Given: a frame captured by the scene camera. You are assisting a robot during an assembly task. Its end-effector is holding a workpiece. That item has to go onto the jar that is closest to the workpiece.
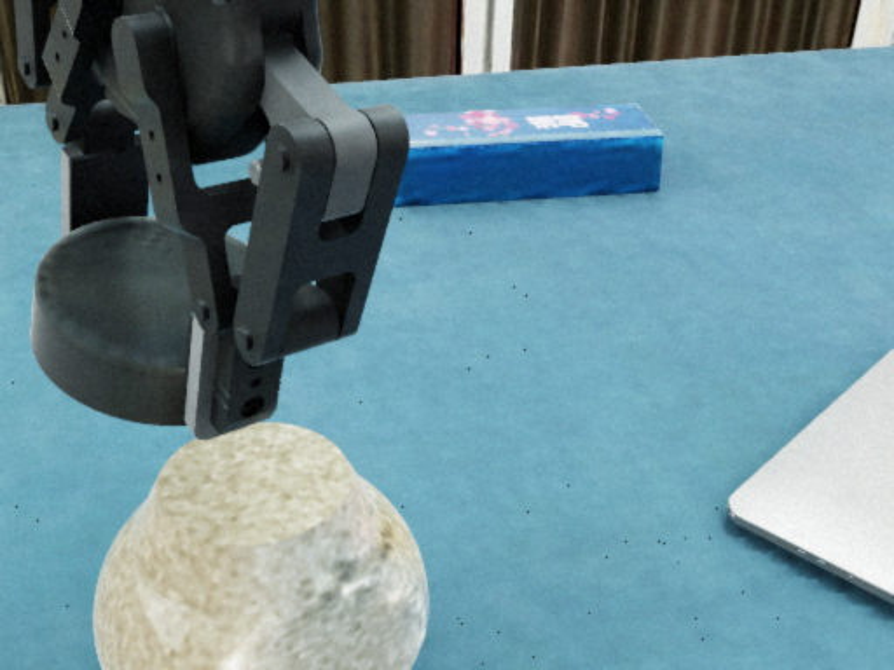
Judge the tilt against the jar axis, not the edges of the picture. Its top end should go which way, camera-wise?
Away from the camera.
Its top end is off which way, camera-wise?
Toward the camera.
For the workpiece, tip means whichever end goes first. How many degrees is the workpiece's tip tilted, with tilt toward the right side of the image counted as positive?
-13°
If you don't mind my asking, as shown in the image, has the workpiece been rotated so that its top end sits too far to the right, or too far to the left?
Its top end sits 13° too far to the right.
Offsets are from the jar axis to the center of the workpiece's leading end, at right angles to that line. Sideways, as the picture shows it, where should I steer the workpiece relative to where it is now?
Further right
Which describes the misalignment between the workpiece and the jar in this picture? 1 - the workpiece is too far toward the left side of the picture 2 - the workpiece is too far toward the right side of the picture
1
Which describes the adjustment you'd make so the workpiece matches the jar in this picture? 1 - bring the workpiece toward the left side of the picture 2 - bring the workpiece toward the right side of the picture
2
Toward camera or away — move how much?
12.1 mm toward the camera.
